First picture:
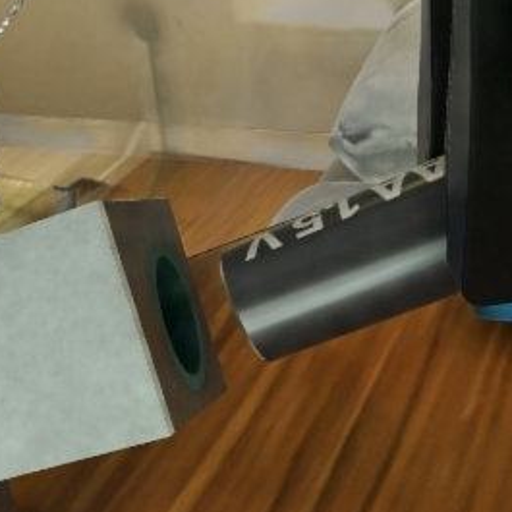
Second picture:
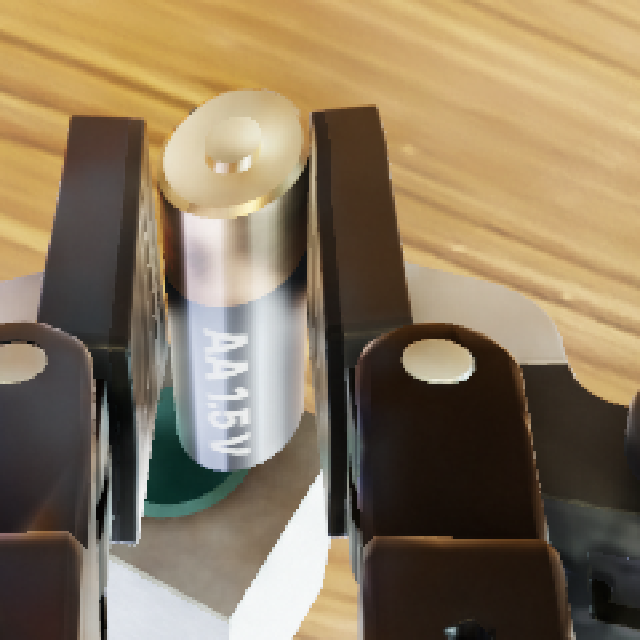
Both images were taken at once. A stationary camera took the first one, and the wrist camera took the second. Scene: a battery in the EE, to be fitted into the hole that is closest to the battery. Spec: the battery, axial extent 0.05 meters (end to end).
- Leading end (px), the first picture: (241, 307)
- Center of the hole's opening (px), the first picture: (178, 315)
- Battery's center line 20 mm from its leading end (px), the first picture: (398, 243)
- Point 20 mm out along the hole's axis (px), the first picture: (325, 270)
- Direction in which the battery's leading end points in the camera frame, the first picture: [-0.87, 0.36, 0.34]
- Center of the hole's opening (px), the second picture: (179, 449)
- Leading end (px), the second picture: (239, 419)
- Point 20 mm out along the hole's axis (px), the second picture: (185, 348)
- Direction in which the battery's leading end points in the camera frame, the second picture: [0.03, 0.64, 0.77]
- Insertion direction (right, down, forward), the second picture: [-0.04, 0.69, 0.72]
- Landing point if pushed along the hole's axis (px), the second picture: (235, 468)
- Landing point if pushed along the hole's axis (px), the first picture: (166, 330)

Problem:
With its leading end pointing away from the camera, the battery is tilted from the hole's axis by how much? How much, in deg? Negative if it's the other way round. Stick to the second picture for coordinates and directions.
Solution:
+4

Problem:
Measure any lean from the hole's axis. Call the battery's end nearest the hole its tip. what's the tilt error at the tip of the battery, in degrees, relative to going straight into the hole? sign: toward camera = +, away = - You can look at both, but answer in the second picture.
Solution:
-4°

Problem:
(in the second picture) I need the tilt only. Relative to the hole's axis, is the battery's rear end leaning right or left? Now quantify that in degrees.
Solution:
Left, 4°

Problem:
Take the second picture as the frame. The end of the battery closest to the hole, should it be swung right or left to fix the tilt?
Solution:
It should be swung left.

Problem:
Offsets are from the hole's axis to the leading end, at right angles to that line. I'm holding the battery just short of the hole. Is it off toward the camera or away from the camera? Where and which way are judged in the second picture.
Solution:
It's off toward the camera.

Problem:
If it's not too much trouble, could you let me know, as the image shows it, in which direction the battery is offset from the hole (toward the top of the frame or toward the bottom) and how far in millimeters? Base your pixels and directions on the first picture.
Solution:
Toward the bottom of the frame, 1.4 mm

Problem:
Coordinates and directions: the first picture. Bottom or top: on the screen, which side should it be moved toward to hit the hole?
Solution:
top
